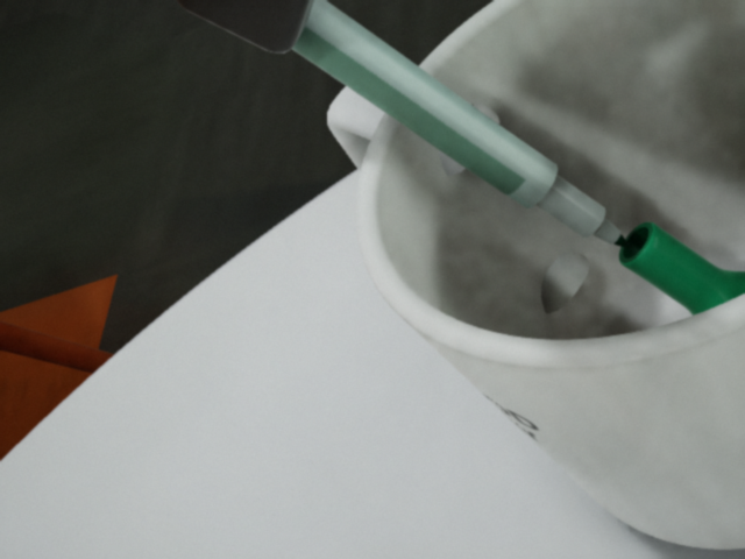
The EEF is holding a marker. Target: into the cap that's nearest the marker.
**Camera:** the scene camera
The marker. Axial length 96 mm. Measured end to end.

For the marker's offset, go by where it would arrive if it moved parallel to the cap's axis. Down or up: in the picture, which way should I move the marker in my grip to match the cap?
up
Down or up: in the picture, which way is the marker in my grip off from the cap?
down
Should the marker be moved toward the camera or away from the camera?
away from the camera
